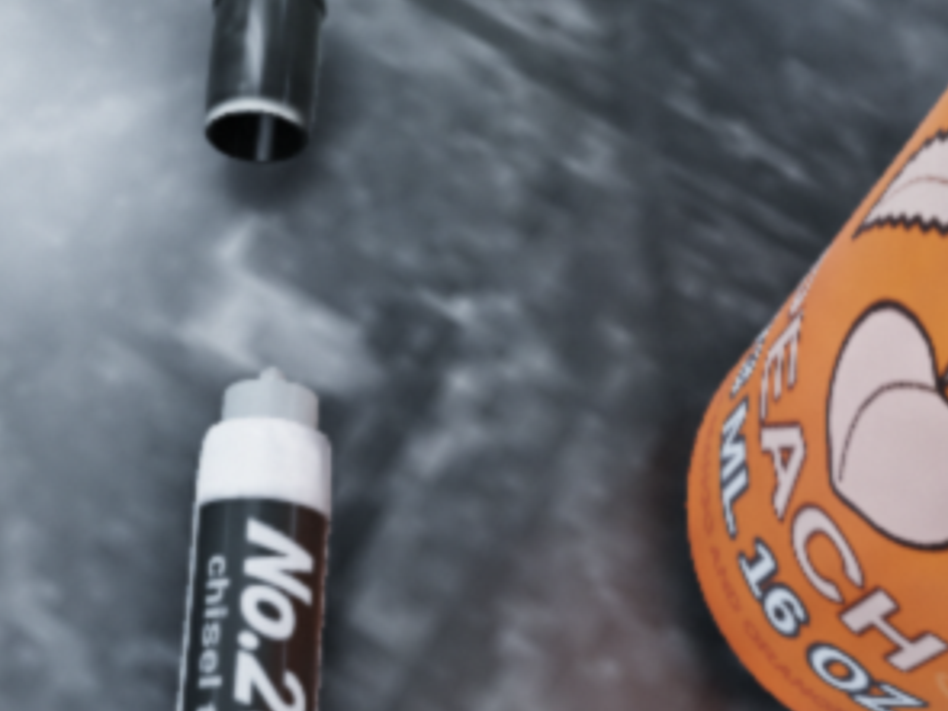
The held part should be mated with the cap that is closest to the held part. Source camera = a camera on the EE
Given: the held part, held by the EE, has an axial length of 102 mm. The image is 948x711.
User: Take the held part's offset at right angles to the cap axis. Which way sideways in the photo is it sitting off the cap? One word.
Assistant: right

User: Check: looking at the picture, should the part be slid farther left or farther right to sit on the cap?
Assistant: Farther left

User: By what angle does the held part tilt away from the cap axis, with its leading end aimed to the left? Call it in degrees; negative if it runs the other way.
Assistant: 0

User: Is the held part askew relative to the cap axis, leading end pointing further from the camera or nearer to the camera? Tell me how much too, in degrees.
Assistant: further, 1°

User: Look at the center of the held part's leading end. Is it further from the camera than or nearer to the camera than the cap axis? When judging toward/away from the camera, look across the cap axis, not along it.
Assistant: further

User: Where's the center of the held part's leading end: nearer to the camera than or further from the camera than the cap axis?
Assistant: further

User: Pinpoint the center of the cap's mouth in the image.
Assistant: (256, 137)

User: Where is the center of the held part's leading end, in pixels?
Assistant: (273, 368)

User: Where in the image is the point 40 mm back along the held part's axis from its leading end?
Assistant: (251, 658)

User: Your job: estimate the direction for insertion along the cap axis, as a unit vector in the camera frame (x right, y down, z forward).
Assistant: [0.06, -0.86, 0.50]

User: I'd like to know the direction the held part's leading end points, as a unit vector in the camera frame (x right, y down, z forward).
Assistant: [0.06, -0.85, 0.52]

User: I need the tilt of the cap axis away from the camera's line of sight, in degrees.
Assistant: 59°

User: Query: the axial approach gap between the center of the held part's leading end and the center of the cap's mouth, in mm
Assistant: 35 mm

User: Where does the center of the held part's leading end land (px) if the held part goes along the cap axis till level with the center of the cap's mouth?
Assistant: (292, 148)
